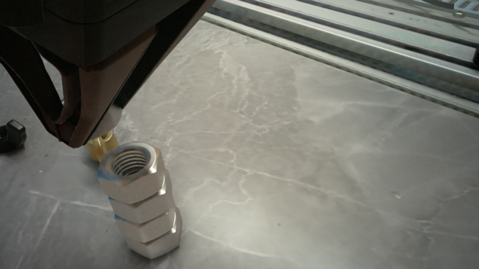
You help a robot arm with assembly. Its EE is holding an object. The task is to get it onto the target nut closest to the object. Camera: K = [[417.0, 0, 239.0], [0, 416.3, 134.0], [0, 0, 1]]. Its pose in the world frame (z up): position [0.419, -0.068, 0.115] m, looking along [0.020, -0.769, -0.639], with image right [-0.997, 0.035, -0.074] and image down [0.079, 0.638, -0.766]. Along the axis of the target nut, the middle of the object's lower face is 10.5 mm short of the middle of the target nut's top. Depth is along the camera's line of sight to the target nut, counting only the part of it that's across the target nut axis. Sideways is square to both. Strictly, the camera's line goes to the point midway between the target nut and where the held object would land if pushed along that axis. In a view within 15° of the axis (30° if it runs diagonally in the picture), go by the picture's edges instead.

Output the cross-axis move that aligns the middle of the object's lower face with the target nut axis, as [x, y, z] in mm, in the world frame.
[-13.6, 10.3, 0.0]
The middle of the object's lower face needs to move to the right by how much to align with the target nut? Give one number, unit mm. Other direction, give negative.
8.5
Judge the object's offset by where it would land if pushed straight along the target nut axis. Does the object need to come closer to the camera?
Yes.
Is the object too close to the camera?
No.
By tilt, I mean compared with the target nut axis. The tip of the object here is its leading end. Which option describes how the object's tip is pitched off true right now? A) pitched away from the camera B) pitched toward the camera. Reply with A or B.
B
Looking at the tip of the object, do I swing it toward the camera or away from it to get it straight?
Away
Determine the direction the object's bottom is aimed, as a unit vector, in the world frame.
[-0.14, 0.09, -0.99]
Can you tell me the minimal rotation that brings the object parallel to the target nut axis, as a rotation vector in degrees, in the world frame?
[-5, -8, 0]
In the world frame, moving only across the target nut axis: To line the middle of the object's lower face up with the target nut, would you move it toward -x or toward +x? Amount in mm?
-x, 13.6 mm
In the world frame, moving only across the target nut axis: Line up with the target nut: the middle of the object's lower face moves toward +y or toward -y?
+y
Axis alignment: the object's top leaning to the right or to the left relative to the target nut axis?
left
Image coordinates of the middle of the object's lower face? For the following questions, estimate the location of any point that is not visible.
[93, 125]
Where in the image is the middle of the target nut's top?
[129, 160]
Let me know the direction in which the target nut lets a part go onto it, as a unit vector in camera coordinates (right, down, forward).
[0.07, 0.77, 0.64]
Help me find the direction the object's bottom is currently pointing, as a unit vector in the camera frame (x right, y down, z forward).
[0.22, 0.80, 0.56]
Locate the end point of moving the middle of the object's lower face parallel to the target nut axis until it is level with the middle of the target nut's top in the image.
[100, 145]
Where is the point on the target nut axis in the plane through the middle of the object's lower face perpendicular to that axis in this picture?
[122, 139]
